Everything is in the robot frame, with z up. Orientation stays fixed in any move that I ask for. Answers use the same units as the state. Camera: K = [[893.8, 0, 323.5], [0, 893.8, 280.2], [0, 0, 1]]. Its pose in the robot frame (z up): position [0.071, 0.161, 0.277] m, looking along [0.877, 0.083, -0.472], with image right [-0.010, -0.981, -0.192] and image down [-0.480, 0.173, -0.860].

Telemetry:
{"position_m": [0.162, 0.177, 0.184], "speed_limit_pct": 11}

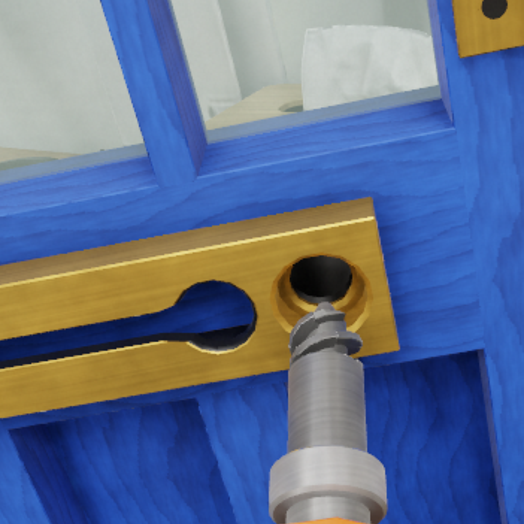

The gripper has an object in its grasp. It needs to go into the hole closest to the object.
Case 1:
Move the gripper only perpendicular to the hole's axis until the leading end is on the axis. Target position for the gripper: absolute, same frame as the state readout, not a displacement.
[0.162, 0.179, 0.175]
